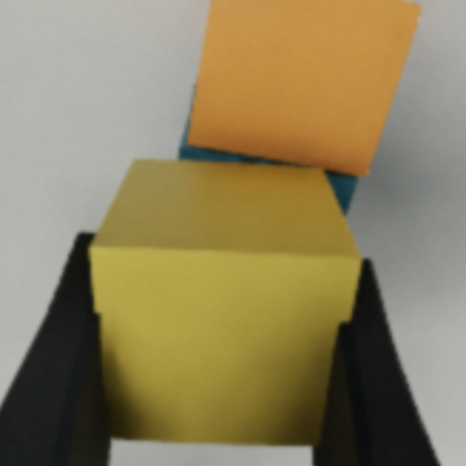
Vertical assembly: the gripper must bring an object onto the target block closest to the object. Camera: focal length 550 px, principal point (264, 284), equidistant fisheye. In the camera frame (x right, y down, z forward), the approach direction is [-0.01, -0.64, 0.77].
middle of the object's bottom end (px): (223, 247)
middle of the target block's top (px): (252, 237)
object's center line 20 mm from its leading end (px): (222, 295)
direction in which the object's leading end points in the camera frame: [-0.05, -0.52, 0.85]
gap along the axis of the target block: 7.5 mm
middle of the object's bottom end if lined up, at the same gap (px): (252, 256)
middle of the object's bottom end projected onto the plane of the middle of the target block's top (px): (225, 228)
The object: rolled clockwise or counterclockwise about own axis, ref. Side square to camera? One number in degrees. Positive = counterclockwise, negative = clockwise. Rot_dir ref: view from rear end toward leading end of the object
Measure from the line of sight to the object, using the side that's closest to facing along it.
-1
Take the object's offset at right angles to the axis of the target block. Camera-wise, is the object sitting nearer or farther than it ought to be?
nearer
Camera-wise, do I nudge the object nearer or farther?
farther
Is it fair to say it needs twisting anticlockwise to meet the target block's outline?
No
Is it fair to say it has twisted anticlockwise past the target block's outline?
Yes
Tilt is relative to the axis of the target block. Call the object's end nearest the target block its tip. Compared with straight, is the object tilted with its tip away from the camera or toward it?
It's tilted with its tip away from the camera.
